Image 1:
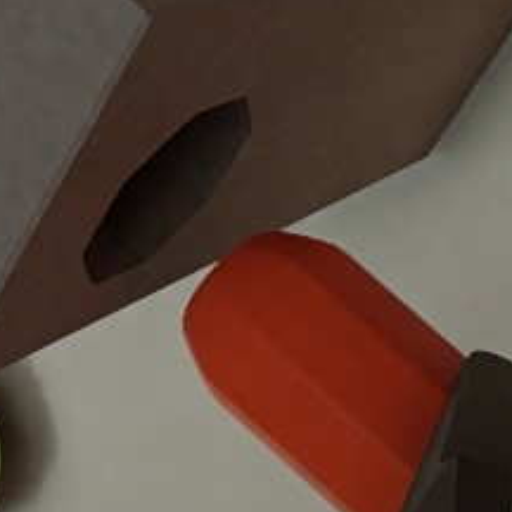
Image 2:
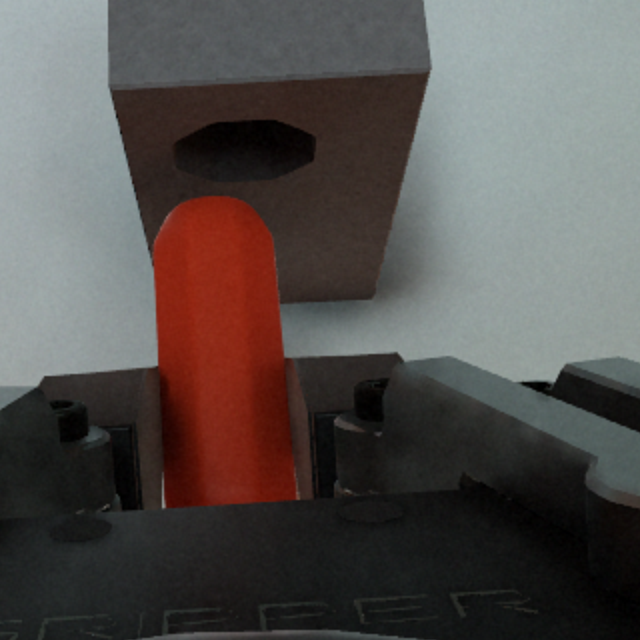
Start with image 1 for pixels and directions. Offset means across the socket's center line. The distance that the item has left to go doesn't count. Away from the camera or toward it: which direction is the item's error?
Away from the camera.
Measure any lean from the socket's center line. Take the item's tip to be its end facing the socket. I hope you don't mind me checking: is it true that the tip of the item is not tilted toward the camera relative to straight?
Yes
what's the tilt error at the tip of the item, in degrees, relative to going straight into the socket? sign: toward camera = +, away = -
-4°
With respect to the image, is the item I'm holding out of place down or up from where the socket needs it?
down
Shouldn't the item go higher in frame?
Yes
